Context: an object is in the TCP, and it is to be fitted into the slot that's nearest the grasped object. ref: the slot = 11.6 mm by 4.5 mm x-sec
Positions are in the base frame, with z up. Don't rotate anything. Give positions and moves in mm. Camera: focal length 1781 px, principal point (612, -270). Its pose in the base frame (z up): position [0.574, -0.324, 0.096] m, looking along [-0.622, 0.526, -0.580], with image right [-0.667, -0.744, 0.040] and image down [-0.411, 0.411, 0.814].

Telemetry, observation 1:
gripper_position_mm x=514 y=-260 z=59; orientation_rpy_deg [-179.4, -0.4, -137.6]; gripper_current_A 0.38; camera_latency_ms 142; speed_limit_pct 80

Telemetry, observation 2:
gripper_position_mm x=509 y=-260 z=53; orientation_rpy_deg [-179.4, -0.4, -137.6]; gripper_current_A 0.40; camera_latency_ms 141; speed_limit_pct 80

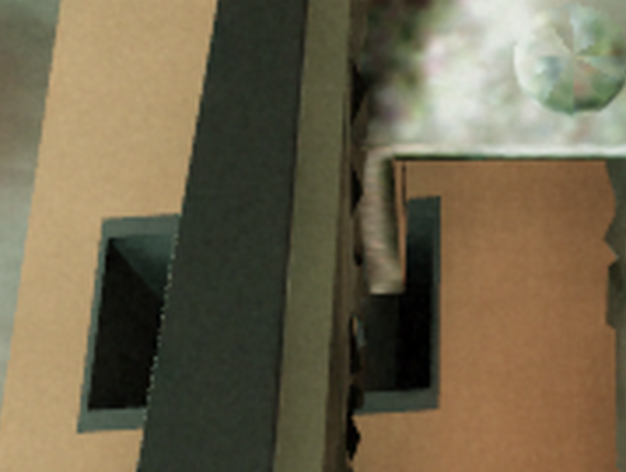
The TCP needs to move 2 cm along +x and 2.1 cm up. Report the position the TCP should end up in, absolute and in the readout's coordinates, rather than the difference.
x=529 y=-260 z=74
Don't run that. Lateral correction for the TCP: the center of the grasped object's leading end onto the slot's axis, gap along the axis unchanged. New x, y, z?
x=510 y=-259 z=53
